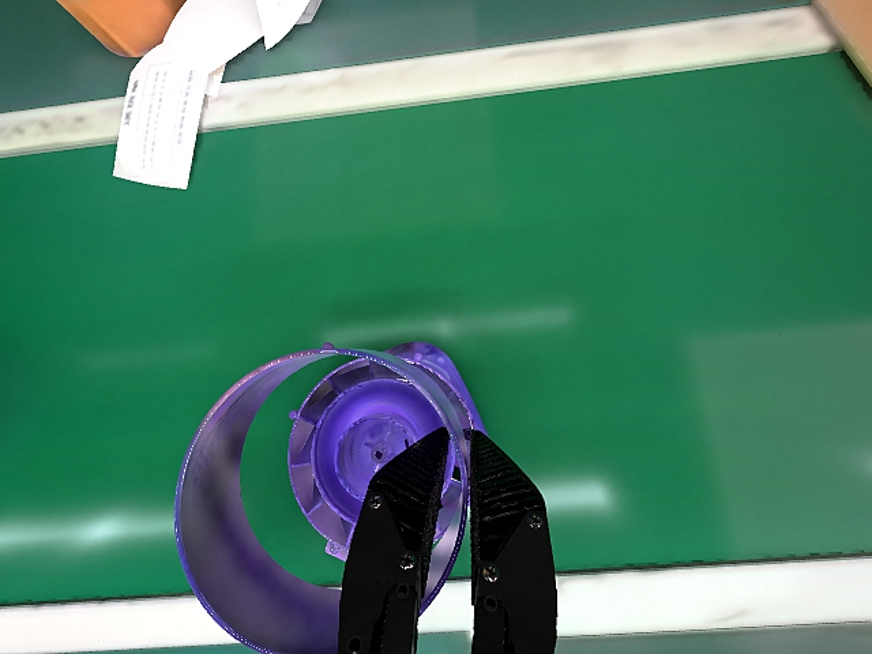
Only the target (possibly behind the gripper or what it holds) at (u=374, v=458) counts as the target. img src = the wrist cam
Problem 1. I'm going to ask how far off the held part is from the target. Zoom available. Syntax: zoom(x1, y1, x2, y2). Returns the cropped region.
zoom(190, 304, 540, 654)
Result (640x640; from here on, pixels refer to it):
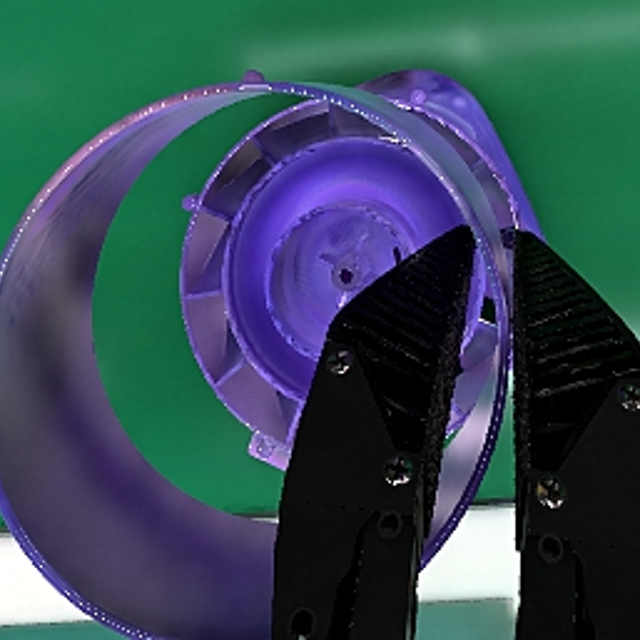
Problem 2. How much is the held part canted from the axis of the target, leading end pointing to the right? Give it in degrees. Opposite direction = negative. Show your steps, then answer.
Leading end at (297, 293)
30 mm back along its center line: (268, 322)
If it were straight, that would be at (259, 323)
The difference has a component of 8.1 px to the right
At about 3.91 px/mm, that's 8.1 / 3.91 = 2.1 mm
Its rear end leans asin(2.1 / 30) = 4° that way, so its leading end points to the left
Answer: -4
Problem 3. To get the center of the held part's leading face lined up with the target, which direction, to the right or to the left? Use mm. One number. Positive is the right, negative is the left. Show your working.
Leading end at (297, 293), target at (338, 282)
Gap along the axis ≈ 17.1 mm
Pushed straight on, it lands at (314, 280)
Its miss has a component of 24.7 px to the left
Scale that way ≈ 3.01 px/mm
Offset = 24.7 / 3.01 = 8.2 mm
Answer: 8.2
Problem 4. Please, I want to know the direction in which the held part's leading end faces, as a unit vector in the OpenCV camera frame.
[0.00, 0.17, 0.99]
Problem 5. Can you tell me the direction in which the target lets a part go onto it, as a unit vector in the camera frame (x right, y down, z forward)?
[0.06, 0.16, 0.98]
